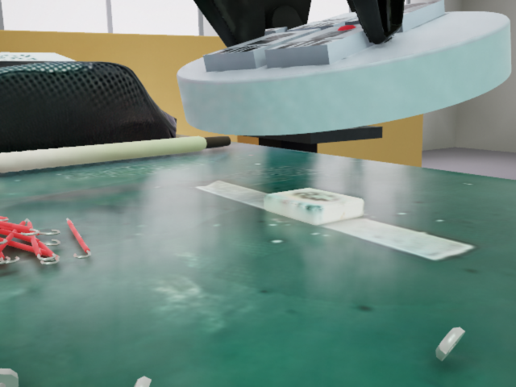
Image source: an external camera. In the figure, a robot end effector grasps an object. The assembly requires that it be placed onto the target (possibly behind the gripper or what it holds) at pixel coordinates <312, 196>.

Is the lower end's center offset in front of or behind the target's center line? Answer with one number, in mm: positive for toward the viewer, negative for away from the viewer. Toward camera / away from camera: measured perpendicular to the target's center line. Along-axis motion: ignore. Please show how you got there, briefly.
Lower end at [337, 86], target at [312, 196]
Gap along the axis ≈ 37.5 mm
Pushed straight on, it lands at [337, 194]
Its miss has a component of 1.9 px away from the viewer
Scale that way ≈ 0.54 px/mm
Offset = 1.9 / 0.54 = 3.5 mm
Final answer: -3.5
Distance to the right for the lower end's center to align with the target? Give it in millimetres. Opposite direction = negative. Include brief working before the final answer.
Lower end at [337, 86], target at [312, 196]
Gap along the axis ≈ 37.5 mm
Pushed straight on, it lands at [337, 194]
Its miss has a component of 24.6 px to the right
Scale that way ≈ 2.87 px/mm
Offset = 24.6 / 2.87 = 8.6 mm
Final answer: -8.6
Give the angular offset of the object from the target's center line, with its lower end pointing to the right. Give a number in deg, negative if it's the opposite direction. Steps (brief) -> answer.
Lower end at [337, 86]
20 mm back along its center line: [329, 25]
If it were straight, that would be at [337, 25]
The difference has a component of 7.9 px to the left
At about 3.06 px/mm, that's 7.9 / 3.06 = 2.6 mm
Its top leans asin(2.6 / 20) = 7° that way, so its lower end points to the right
Final answer: 7
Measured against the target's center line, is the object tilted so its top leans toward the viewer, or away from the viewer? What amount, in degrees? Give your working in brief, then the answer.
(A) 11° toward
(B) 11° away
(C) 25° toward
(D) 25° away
If it were straight, the object would be seen about 90° from end-on
It's seen about 79° from end-on
Its top leans 90 - 79 = 11° toward the viewer, so its lower end points away from the viewer
Final answer: A
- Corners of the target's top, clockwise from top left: [261, 193], [310, 186], [367, 198], [315, 207]
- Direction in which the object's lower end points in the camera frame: [0.17, 0.92, 0.36]
